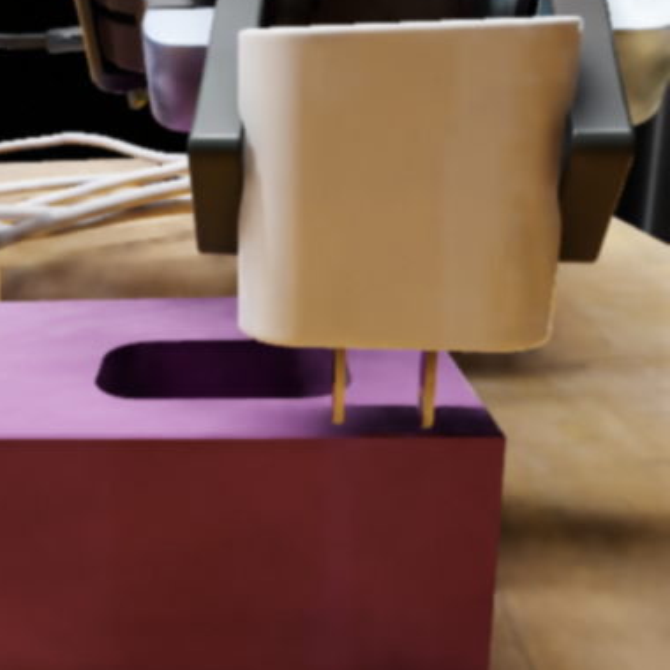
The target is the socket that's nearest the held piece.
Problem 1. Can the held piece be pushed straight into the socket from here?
No. Twist the held piece 5° anticlockwise, as seen from its top. Move the held piece 26.0 mm to the left and 28.8 mm further from the camera. Then guide it straight in.

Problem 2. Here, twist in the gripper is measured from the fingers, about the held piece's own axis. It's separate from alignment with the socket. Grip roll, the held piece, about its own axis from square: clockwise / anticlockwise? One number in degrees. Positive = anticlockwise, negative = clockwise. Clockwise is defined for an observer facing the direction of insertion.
3

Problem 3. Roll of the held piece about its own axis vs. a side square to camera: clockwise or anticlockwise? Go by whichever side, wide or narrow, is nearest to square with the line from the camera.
Anticlockwise
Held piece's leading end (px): (380, 421)
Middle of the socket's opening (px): (221, 366)
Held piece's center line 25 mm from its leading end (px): (388, 260)
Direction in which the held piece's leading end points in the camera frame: [0.04, 0.96, 0.29]
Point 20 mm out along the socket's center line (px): (219, 262)
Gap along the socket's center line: 2.4 mm
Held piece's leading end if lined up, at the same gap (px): (221, 354)
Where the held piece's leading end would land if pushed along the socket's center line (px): (380, 435)
